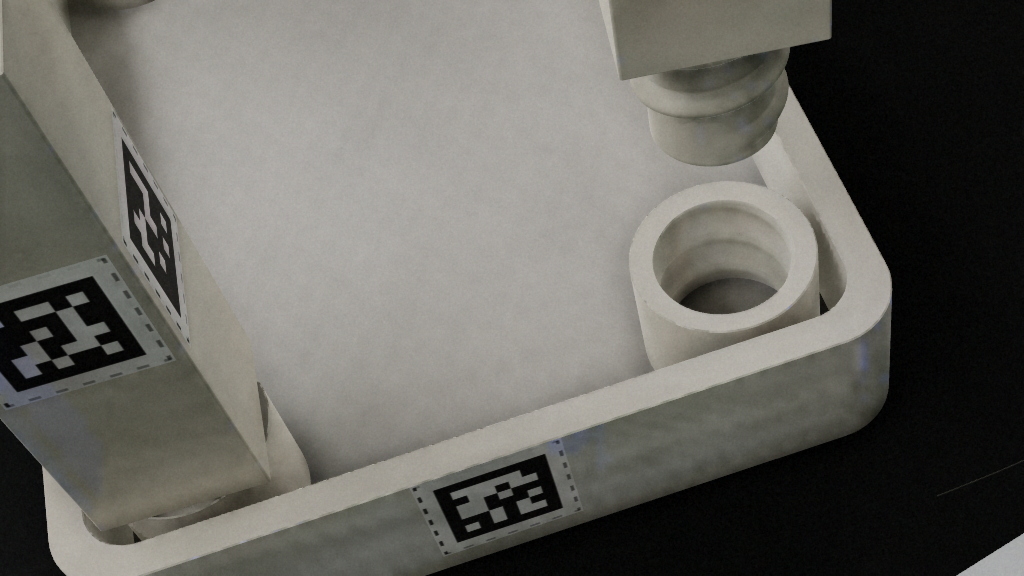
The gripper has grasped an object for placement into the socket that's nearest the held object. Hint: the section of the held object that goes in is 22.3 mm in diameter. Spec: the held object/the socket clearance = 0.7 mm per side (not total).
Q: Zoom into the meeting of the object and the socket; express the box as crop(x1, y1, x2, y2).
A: crop(470, 0, 920, 450)
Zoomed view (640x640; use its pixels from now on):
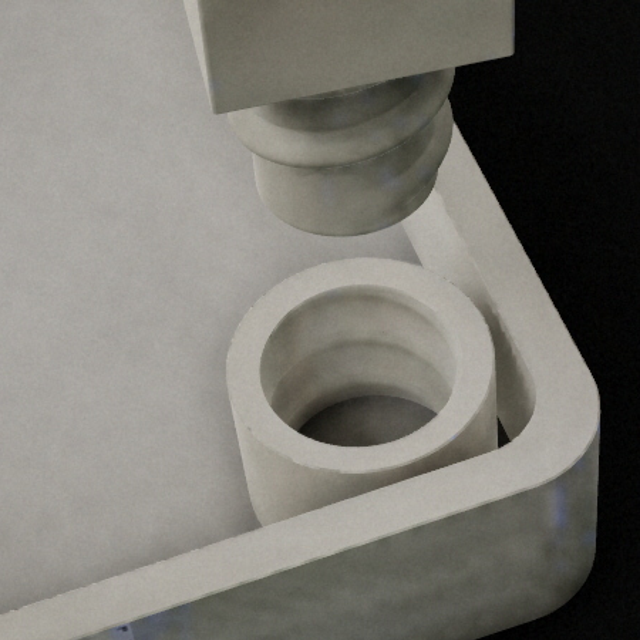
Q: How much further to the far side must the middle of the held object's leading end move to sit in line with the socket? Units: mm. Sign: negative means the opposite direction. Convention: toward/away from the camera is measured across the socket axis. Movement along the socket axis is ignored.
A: -2.4
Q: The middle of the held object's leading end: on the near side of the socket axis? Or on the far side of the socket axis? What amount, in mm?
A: 2.4 mm to the far side
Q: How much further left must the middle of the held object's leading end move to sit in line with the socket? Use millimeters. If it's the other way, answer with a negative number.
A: 1.1
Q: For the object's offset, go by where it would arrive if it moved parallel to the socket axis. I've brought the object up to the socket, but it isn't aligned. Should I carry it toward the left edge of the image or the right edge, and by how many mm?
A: The left edge, 1.1 mm
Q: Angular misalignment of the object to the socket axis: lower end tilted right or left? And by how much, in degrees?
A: 2° left
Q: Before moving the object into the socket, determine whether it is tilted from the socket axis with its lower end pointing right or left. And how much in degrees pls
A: 2° left
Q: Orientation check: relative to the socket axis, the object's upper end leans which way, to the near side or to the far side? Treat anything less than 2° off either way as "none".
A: Far side
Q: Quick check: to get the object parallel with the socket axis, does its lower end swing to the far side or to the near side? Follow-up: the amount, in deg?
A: 6° to the far side
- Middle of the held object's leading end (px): (346, 178)
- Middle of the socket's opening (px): (358, 363)
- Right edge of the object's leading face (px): (438, 168)
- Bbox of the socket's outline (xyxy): [261, 286, 458, 445]
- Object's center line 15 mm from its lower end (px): (338, 74)
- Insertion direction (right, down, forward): [0.18, 0.57, 0.80]
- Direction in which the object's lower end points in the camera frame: [0.16, 0.65, 0.74]
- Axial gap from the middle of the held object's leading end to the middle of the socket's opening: 31.5 mm
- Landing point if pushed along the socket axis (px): (365, 346)
